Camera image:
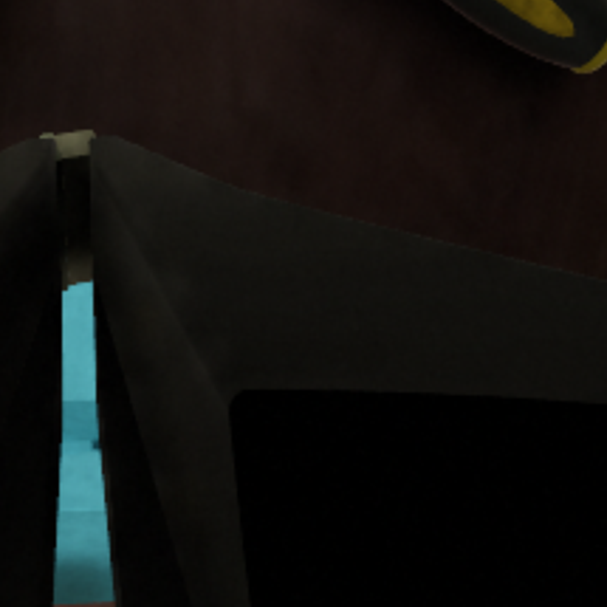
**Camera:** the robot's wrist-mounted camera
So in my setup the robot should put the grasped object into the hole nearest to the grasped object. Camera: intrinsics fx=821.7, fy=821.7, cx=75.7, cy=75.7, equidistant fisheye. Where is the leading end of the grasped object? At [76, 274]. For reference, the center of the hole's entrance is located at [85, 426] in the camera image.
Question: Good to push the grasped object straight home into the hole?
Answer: Not yet. Tilt the grasped object's tail end 2° farther from the camera, pivoting on its leading end. Roll it 11° clockwise, as seen from its tail end. Then guide it straight in.
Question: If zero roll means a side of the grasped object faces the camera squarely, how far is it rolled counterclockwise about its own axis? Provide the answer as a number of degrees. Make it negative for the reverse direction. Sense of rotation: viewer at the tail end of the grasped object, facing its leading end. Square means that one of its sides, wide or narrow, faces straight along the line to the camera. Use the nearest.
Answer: 11
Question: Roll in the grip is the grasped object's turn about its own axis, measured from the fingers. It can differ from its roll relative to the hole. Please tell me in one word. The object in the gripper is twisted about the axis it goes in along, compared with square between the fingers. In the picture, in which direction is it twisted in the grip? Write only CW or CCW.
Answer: CCW
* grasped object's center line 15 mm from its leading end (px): [72, 166]
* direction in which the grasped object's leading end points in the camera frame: [0.02, 0.83, 0.56]
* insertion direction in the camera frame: [0.04, 0.85, 0.53]
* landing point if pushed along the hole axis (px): [86, 435]
